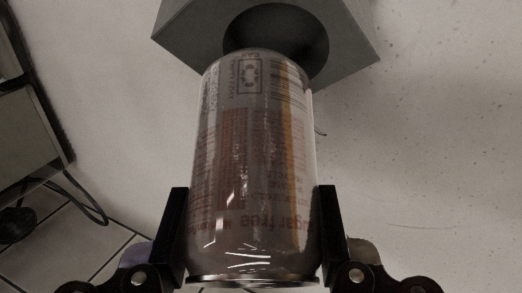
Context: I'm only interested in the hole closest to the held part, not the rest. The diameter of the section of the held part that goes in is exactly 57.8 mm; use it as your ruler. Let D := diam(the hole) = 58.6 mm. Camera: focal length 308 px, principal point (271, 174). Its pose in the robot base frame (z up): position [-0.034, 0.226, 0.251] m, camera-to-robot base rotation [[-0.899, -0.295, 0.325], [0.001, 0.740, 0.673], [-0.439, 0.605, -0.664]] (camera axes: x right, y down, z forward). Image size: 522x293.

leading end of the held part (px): (256, 79)
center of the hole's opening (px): (275, 52)
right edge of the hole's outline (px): (328, 56)
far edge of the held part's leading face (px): (255, 105)
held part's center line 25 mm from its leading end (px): (255, 119)
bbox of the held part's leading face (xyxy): [211, 46, 300, 105]
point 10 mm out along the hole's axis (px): (275, 66)
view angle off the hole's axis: 41 deg
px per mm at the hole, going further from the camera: 1.5
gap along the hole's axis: 16.7 mm
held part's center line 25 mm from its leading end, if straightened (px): (253, 116)
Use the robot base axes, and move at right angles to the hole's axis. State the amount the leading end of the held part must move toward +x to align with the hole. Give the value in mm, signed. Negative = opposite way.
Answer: -9.8
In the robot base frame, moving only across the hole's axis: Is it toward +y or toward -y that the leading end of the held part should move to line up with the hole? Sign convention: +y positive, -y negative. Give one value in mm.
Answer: -3.1
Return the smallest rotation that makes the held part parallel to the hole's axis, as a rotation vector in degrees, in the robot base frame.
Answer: [4, 2, 1]
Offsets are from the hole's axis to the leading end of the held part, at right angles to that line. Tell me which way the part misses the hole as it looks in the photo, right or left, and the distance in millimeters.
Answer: Left, 10.0 millimeters
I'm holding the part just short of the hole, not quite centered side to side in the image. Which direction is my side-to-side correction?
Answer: Rightward.
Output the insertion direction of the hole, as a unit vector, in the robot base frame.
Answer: [0.39, -0.35, -0.85]
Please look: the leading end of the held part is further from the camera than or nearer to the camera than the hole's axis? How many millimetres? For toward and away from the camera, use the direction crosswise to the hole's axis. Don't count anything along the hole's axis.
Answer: 4.0 mm further
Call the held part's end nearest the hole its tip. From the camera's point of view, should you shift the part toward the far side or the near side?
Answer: The near side
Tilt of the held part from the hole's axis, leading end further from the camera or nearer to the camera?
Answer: nearer
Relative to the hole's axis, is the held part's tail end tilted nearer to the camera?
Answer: no
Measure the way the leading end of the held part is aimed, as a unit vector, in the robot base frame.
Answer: [0.40, -0.42, -0.81]
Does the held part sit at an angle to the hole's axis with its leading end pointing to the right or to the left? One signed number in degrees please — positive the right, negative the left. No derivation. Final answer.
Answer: -2
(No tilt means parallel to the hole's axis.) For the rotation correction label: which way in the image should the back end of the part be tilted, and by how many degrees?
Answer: Left, 2°
